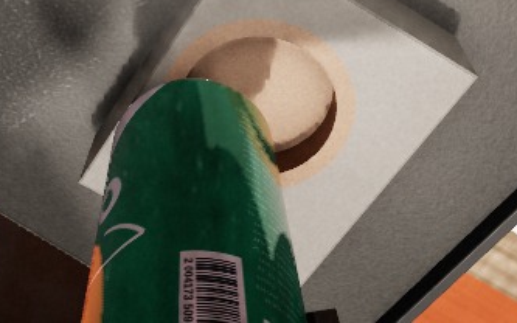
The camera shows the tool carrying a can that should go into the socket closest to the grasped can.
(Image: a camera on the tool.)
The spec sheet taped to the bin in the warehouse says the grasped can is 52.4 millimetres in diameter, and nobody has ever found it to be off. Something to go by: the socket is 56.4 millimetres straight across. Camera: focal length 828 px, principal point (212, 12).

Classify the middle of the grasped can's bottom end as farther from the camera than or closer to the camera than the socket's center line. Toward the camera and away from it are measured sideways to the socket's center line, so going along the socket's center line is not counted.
farther

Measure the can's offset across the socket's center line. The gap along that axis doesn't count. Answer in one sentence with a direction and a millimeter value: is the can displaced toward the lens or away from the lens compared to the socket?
It is displaced 1.1 mm away from the lens.

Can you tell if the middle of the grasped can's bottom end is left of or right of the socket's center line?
left

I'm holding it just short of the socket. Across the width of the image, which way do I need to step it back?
To the right.
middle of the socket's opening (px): (257, 108)
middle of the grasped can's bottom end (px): (192, 139)
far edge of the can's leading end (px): (190, 199)
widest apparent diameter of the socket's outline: 158 px
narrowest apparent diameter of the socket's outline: 139 px
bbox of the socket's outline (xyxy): [179, 36, 336, 175]
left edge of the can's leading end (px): (122, 137)
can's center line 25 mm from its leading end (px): (193, 180)
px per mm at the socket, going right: 2.8
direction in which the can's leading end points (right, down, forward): [-0.03, -0.35, 0.93]
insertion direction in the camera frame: [0.05, -0.37, 0.93]
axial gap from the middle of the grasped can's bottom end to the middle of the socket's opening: 22.3 mm
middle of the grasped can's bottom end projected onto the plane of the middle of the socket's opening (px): (197, 107)
